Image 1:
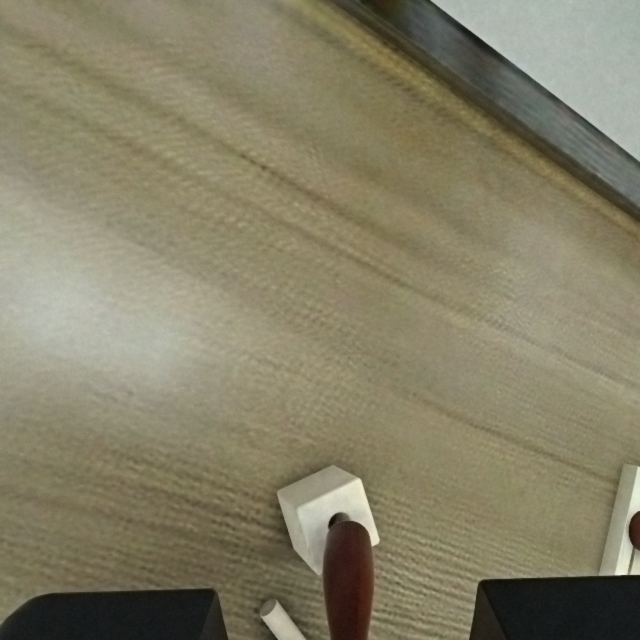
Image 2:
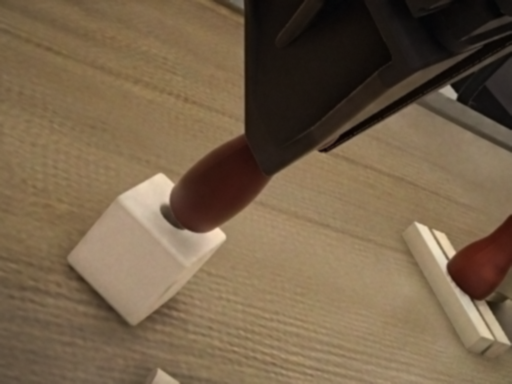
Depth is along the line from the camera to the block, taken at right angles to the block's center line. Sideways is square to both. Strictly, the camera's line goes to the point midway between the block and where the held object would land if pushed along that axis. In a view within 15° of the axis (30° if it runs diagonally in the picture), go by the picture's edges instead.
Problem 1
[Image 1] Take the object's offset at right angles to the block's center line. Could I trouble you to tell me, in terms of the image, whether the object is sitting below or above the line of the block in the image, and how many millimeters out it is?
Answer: Below, 2.0 mm

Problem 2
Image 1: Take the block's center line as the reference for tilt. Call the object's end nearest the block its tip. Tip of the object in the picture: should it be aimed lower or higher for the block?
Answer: lower

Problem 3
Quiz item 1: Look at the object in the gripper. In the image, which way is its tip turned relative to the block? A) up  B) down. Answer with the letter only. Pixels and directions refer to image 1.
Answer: A

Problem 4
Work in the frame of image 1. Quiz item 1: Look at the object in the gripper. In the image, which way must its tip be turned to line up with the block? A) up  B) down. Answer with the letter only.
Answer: B

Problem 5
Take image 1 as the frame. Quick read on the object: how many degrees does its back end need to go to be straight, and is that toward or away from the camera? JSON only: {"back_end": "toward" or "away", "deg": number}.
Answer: {"back_end": "away", "deg": 7}

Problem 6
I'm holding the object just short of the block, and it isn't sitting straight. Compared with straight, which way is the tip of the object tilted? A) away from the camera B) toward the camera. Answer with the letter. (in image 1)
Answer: A
